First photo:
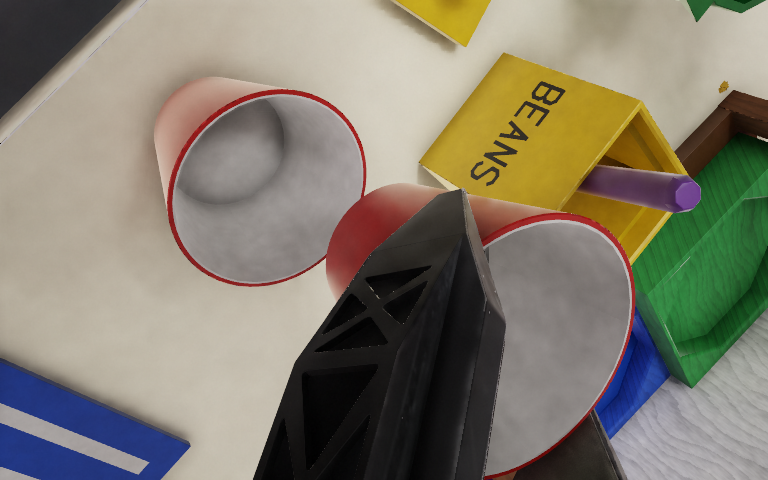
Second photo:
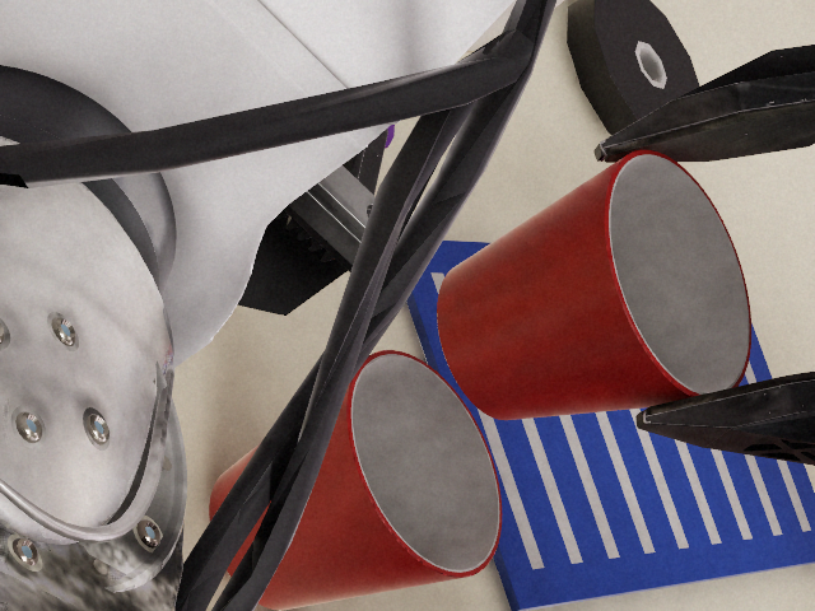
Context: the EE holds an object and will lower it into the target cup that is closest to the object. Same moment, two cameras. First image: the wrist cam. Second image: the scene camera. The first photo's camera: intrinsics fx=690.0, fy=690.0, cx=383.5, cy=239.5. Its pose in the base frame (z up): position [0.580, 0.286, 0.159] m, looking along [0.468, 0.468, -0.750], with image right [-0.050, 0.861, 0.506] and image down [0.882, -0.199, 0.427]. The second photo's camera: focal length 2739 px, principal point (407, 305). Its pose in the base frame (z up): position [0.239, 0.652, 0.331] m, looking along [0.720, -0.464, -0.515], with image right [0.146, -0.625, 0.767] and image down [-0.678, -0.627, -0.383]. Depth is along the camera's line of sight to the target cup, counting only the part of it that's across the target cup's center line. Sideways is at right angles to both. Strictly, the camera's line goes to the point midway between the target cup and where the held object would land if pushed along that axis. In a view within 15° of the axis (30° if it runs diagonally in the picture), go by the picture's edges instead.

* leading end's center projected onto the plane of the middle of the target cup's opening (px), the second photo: (381, 392)
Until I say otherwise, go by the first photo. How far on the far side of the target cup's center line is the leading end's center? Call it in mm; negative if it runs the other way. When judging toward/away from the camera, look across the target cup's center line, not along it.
17
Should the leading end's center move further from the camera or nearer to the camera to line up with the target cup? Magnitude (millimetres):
nearer, 17 mm
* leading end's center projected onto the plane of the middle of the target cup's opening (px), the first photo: (336, 205)
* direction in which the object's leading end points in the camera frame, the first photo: [-0.46, -0.35, 0.81]
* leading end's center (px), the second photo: (486, 341)
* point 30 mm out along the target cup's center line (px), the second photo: (534, 412)
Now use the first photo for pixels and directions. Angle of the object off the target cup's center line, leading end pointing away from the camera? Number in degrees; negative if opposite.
6
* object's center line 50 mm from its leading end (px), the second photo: (681, 274)
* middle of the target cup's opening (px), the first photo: (274, 194)
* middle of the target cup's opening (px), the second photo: (427, 462)
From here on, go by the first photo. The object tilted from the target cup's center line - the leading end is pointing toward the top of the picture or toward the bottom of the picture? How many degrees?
down, 1°
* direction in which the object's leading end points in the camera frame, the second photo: [-0.78, 0.28, 0.56]
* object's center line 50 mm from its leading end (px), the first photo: (524, 355)
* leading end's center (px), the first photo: (392, 253)
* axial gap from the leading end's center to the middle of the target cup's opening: 30 mm
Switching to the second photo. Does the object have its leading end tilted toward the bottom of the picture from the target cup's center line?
no
